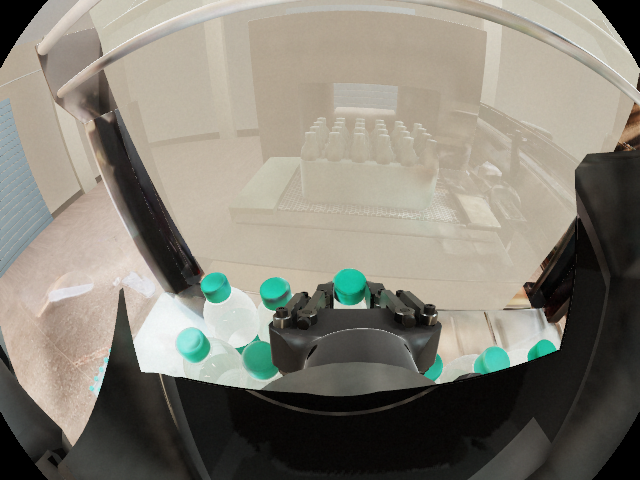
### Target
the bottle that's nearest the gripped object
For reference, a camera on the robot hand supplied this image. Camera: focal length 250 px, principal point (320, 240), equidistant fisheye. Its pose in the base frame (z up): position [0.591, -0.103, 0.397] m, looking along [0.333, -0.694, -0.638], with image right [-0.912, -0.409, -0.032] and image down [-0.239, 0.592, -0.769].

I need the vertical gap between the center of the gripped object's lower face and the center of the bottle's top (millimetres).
2.5 mm

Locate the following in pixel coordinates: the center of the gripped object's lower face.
(349, 291)

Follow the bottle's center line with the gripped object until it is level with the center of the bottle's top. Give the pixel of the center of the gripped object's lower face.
(349, 293)

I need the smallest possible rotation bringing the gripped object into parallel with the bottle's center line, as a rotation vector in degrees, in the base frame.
[6, 0, 0]

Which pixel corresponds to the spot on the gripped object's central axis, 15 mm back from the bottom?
(349, 282)

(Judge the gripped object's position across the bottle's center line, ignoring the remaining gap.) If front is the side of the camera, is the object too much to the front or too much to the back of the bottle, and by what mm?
Too much to the back, 2.5 mm.

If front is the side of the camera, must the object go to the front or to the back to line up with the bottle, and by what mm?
To the front, 2.5 mm.

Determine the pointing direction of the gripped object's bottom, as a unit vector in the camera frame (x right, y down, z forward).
[0.06, 0.71, 0.70]

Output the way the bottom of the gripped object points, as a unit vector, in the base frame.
[0.01, -0.10, -1.00]

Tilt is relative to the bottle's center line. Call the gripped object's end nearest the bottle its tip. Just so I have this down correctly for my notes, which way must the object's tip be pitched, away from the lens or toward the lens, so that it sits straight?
Toward

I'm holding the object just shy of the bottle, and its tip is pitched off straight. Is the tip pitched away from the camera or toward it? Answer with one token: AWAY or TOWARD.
AWAY

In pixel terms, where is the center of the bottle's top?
(349, 295)
